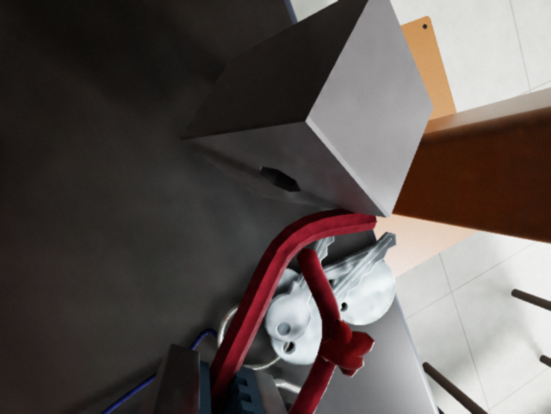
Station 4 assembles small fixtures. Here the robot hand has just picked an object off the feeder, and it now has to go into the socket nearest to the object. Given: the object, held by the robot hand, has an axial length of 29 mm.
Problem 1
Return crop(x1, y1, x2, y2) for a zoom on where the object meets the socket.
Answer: crop(120, 84, 450, 414)
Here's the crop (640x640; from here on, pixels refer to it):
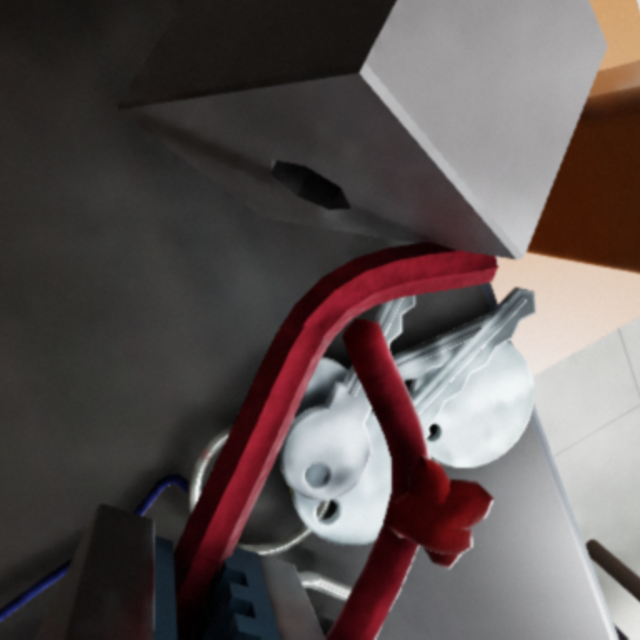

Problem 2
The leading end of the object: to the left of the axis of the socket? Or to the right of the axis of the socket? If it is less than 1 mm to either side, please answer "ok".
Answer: Right

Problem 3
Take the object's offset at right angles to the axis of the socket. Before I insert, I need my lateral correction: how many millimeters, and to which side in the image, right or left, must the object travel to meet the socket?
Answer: 6.6 mm, left

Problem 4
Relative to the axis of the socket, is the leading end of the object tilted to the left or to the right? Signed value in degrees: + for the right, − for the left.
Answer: -1.0

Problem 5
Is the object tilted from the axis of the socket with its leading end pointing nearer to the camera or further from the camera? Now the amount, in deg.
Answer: 5.4 degrees nearer
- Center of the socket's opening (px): (309,186)
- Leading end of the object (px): (317,305)
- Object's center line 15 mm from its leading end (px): (254,438)
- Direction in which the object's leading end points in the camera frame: [0.43, -0.89, 0.14]
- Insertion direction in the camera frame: [0.44, -0.87, 0.23]
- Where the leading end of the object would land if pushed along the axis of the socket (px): (363,211)
